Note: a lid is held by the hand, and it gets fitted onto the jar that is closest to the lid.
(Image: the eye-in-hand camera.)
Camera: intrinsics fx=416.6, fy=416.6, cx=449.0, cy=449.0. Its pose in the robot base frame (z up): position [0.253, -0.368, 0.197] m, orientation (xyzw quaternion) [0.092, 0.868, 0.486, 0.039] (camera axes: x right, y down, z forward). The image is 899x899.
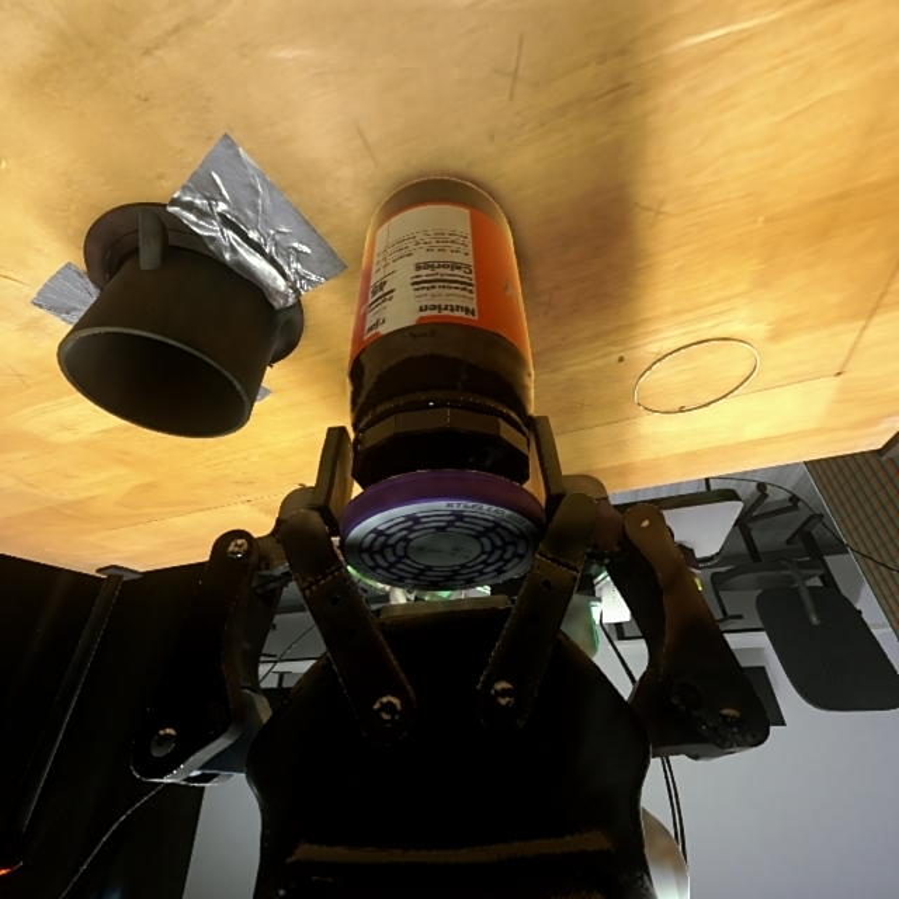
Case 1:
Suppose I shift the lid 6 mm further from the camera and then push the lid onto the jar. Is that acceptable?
Not yet. That move goes the wrong way. Tilt the lid's rear end 8° further from the camera, pivoting on its leading end. Shift the lid 6 mm nearer to the camera. Then slide it straight on.

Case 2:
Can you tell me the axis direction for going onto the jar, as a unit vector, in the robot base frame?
[0.00, 0.00, -1.00]

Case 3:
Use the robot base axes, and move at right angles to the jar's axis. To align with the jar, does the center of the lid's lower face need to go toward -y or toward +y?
-y

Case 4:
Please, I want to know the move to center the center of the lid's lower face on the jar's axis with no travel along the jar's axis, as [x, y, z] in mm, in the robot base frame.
[-0.9, -5.9, 0.0]

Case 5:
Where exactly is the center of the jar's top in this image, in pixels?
(441, 478)

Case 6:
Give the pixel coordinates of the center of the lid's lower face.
(443, 529)

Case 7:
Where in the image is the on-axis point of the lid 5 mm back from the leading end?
(443, 542)

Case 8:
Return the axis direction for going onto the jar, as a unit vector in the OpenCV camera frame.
[-0.02, -0.85, 0.53]

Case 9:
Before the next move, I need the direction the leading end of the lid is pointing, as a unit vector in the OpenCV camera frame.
[-0.04, -0.77, 0.64]

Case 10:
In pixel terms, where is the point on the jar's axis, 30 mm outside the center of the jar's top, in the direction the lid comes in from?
(442, 566)

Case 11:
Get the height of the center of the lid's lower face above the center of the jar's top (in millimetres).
16

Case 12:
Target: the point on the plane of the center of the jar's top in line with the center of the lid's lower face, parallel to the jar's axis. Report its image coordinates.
(442, 485)

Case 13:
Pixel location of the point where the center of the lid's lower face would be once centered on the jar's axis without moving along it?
(442, 522)

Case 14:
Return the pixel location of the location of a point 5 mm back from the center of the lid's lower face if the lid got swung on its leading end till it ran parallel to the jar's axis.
(443, 543)
